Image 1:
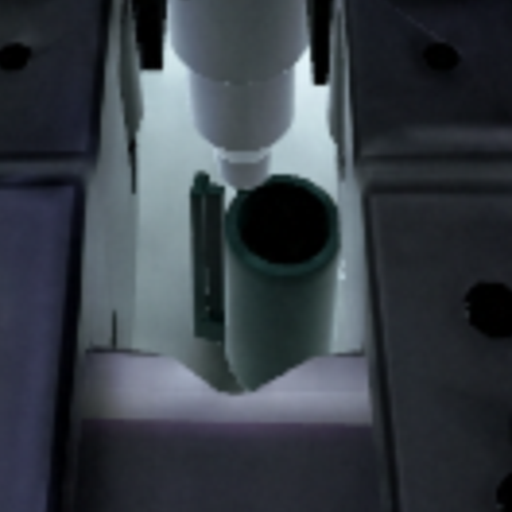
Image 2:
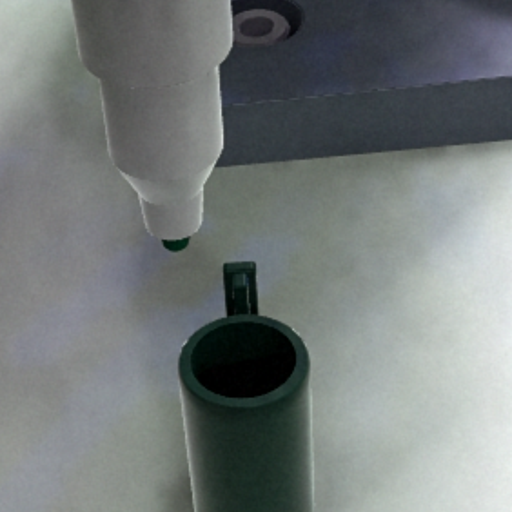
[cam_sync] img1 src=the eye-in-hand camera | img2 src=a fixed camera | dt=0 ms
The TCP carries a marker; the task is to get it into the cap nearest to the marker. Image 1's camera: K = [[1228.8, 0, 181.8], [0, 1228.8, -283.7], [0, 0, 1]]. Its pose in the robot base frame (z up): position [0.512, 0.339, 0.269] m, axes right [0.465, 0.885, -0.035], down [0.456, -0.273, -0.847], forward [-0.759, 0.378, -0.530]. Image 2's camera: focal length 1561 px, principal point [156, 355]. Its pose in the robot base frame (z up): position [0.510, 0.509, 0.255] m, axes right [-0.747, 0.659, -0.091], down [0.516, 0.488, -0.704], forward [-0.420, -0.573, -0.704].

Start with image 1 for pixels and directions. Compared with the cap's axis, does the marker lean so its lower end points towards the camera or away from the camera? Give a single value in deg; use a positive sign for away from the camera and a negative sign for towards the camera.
0
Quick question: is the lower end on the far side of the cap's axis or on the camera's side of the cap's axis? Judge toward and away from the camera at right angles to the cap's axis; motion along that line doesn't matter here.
camera's side
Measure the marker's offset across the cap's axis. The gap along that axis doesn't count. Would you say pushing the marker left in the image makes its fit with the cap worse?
Yes
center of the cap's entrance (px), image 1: [283, 222]
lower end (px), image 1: [244, 187]
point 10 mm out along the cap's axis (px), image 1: [284, 178]
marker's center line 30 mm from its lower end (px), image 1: [239, 29]
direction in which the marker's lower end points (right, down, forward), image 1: [0.05, 0.85, 0.52]
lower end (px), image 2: [176, 247]
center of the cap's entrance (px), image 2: [243, 359]
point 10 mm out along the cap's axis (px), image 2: [239, 304]
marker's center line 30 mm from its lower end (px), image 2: [155, 44]
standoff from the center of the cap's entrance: 1.6 cm
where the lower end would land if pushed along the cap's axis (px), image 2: [186, 340]
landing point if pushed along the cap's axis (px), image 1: [245, 261]
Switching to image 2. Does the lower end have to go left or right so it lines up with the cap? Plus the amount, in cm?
right, 0.7 cm
